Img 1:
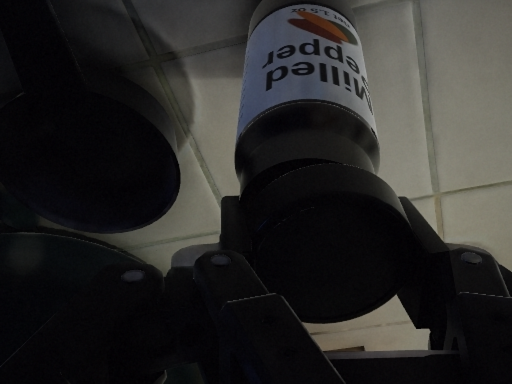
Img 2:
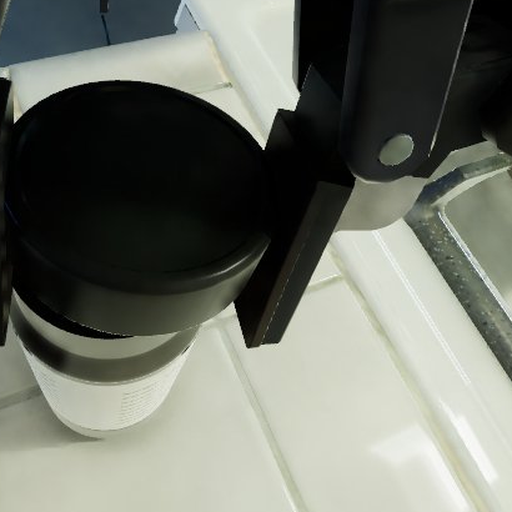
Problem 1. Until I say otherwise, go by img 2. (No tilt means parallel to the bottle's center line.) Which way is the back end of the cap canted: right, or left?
It's canted right.
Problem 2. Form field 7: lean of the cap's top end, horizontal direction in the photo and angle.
Right, 4.2°
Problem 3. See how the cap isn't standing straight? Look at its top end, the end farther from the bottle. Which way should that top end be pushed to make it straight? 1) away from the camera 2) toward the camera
2
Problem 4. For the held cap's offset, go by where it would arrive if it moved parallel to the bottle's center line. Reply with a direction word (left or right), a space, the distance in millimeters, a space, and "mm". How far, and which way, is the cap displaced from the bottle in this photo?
right 3.9 mm
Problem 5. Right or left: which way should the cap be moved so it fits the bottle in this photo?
left
